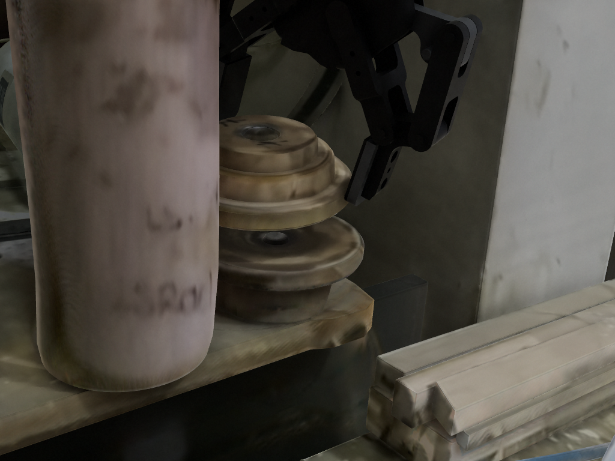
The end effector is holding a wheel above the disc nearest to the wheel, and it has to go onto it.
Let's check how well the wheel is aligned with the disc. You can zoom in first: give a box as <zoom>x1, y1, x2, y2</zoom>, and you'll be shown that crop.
<zoom>80, 20, 410, 350</zoom>
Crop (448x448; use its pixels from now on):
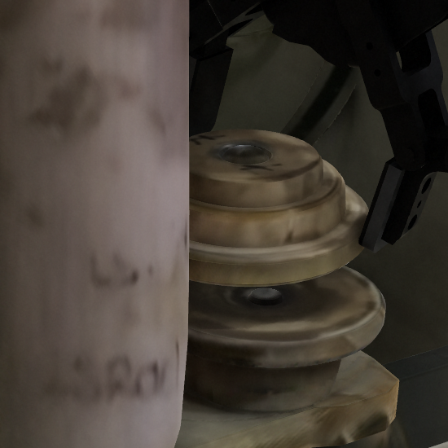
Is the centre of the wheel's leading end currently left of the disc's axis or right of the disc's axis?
left
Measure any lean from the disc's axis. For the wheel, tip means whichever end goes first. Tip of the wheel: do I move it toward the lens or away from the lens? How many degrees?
Toward the lens, 6°
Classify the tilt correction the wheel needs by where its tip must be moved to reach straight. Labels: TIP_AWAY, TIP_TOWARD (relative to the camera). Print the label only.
TIP_TOWARD
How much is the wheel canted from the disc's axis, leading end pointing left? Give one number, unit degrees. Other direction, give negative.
-1
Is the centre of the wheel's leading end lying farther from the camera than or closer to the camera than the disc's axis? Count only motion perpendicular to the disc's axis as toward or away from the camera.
farther
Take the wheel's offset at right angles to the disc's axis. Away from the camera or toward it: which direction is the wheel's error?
Away from the camera.
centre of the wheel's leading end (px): (245, 230)
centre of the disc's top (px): (266, 291)
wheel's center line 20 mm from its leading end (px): (246, 183)
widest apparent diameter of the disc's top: 239 px
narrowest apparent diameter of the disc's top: 91 px
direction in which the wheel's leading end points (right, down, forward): [-0.04, 0.88, 0.47]
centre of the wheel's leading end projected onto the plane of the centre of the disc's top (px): (243, 283)
